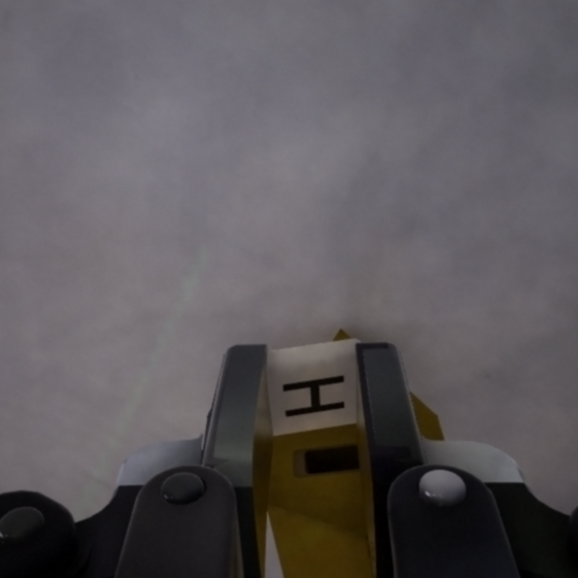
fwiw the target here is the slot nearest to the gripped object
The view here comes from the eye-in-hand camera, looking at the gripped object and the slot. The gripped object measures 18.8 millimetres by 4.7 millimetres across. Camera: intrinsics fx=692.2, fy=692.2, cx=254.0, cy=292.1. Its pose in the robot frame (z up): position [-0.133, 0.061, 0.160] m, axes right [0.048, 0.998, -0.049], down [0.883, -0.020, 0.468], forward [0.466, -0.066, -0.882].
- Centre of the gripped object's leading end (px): x=315, y=421
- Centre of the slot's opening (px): x=355, y=457
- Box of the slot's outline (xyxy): [304, 439, 410, 474]
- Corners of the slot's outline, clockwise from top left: x=304, y=451, x=405, y=439, x=410, y=463, x=304, y=474
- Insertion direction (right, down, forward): [0.19, 0.87, 0.45]
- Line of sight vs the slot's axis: 49 deg
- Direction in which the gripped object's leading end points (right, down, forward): [0.09, 0.77, 0.64]
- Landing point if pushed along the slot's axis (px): x=324, y=468
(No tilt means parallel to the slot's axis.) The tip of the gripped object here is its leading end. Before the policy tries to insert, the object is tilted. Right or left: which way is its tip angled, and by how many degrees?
Left, 5 degrees
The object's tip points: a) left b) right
a
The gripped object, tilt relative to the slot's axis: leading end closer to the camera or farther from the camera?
Farther
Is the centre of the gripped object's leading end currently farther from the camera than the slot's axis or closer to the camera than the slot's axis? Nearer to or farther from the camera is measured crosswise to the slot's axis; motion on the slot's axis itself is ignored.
Closer
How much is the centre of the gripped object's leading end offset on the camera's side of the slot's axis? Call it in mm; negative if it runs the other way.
2.0
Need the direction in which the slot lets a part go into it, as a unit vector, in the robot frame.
[0.99, 0.14, 0.00]
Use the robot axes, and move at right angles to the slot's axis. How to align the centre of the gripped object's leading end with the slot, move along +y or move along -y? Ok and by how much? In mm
+y, 6.5 mm
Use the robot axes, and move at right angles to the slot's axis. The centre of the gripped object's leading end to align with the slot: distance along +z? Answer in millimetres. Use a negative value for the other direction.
-2.4
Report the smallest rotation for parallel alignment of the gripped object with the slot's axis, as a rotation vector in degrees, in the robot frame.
[2, -12, 6]
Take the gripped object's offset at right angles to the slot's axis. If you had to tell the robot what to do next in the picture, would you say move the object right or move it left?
I'd say move it right.
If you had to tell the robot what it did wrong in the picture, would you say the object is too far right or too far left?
I'd say it's too far left.
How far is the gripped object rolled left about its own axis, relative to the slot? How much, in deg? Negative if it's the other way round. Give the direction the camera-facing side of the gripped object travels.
-8
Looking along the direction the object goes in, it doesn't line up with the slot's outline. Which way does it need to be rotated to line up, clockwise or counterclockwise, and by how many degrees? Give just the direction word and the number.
clockwise 8
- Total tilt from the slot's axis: 13 deg
